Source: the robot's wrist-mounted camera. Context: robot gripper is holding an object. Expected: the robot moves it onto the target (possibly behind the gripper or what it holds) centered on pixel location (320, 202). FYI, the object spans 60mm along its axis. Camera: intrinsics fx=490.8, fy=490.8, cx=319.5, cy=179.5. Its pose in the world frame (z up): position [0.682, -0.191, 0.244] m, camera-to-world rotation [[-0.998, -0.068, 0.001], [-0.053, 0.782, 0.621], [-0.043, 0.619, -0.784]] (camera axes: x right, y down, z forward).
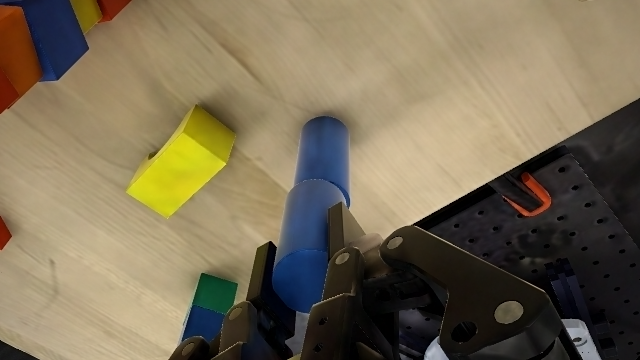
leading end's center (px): (315, 206)
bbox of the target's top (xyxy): [291, 179, 350, 224]
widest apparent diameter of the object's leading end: 62 px
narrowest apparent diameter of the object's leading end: 54 px
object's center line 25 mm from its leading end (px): (314, 233)
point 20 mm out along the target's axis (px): (318, 231)
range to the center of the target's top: 24.4 cm
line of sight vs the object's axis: 28°
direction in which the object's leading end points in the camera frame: [0.02, -0.42, 0.91]
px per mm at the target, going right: 2.0
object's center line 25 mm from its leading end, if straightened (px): (312, 244)
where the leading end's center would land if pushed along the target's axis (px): (316, 194)

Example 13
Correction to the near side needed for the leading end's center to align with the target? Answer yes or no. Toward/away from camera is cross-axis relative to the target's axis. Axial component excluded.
no

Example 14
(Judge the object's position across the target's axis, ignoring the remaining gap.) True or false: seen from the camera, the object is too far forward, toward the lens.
True

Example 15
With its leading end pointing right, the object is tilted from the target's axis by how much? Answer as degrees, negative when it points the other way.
-1

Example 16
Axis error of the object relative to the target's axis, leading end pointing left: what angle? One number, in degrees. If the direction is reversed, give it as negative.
1

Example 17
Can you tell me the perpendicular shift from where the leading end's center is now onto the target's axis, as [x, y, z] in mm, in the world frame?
[-2.3, 5.2, 0.0]

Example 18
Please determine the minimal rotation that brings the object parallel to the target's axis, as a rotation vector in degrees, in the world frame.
[-14, 1, 0]

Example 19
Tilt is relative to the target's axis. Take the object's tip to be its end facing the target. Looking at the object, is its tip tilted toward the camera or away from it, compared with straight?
away

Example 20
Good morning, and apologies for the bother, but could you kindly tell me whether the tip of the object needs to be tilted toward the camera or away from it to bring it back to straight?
Toward

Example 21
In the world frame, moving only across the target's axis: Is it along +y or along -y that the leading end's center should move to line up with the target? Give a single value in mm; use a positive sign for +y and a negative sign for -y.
5

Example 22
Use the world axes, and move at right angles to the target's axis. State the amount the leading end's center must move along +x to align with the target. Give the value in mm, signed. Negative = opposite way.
-2
